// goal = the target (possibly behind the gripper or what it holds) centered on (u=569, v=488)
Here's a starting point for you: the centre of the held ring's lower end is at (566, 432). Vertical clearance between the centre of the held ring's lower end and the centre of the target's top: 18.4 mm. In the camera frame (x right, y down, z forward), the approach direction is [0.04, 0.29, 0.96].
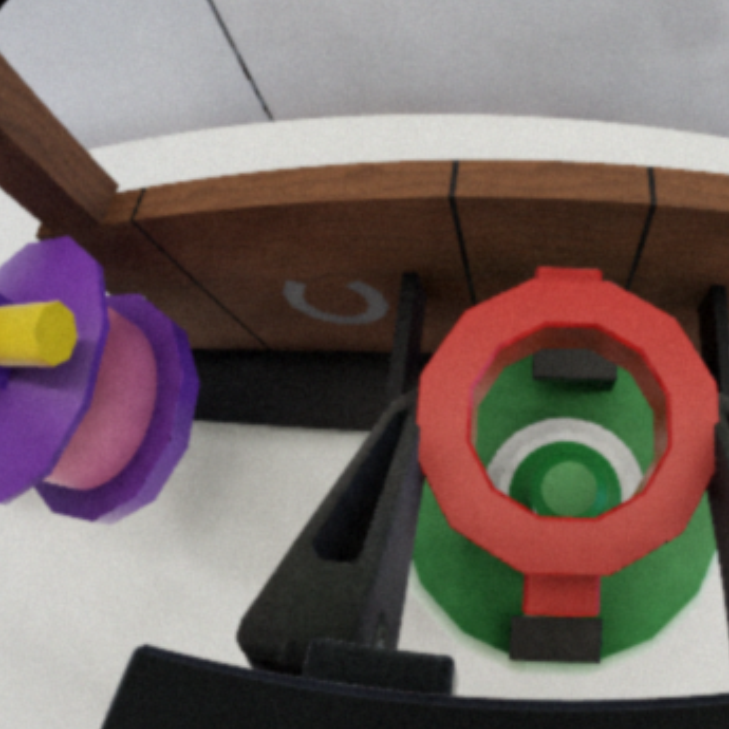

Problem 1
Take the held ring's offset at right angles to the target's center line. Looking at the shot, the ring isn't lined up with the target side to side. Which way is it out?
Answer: Left

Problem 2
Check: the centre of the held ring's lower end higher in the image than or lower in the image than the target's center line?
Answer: Higher

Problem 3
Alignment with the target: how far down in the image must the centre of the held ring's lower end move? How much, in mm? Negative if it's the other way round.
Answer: 10

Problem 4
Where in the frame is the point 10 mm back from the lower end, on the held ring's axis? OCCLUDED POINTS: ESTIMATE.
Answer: (569, 422)

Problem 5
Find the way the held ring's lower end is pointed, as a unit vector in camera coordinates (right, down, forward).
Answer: [0.03, 0.28, 0.96]

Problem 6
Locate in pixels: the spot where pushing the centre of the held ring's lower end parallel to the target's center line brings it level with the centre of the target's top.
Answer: (561, 449)

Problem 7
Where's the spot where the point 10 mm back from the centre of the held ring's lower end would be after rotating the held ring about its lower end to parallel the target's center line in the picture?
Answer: (568, 421)

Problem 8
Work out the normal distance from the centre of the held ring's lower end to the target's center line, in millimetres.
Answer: 10 mm
